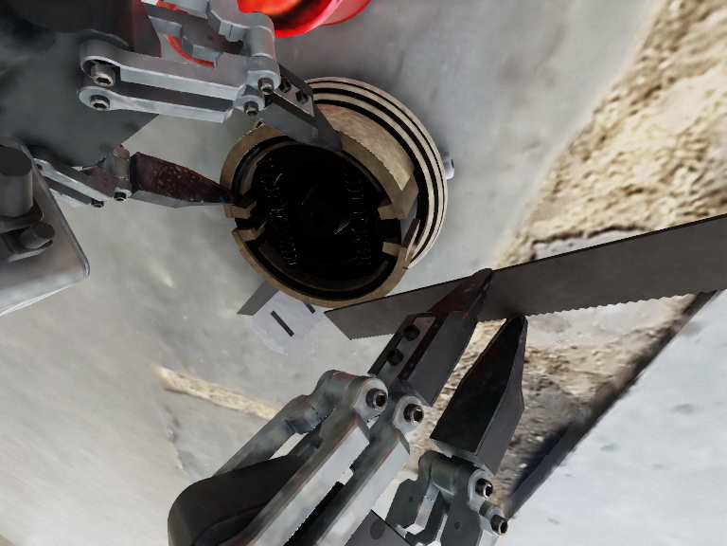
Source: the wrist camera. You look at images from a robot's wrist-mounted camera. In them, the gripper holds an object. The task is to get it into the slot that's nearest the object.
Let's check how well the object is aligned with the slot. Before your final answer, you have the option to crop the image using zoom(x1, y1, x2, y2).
zoom(190, 200, 480, 490)
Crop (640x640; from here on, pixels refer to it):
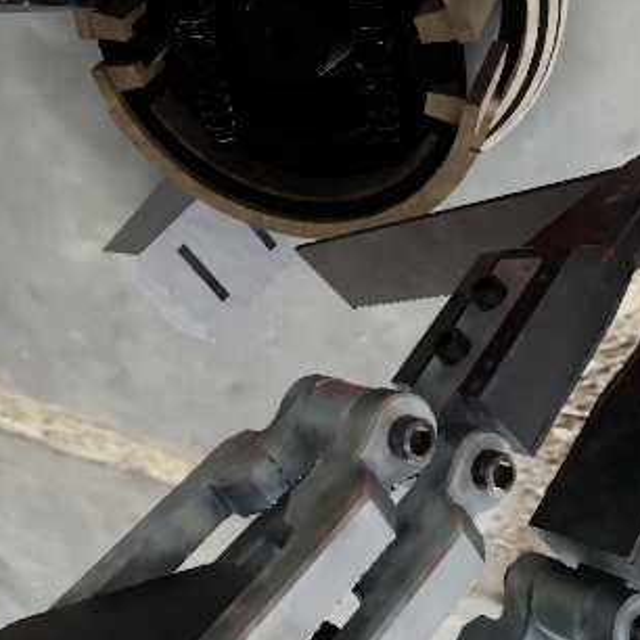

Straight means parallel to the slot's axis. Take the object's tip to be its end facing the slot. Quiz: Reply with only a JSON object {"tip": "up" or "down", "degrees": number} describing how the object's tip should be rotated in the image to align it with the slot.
{"tip": "up", "degrees": 10.2}

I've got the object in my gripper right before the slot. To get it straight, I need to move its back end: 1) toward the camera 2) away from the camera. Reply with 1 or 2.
1

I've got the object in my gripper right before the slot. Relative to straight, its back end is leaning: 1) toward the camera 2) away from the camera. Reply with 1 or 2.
2

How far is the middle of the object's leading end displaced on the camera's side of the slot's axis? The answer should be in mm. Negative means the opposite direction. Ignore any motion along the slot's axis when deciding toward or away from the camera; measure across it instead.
8.2

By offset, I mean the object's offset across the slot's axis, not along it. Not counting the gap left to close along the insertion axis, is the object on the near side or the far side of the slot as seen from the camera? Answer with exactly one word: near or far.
near

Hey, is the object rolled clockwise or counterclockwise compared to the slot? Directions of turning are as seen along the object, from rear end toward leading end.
counterclockwise

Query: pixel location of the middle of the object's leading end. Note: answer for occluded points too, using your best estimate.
(325,278)

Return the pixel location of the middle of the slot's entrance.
(203,273)

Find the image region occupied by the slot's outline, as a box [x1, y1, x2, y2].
[176, 242, 230, 302]

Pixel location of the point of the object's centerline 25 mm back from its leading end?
(382,267)

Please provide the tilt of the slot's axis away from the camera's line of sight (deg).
23.3

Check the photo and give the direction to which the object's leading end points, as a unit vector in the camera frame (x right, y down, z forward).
[-0.63, 0.21, 0.75]

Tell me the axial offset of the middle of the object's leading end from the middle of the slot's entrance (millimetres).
101.2

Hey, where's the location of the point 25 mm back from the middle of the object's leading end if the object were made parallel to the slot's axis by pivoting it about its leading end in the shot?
(376,284)

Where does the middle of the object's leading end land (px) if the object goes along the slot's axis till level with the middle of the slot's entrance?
(184,260)

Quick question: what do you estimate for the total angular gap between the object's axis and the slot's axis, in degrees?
10.8
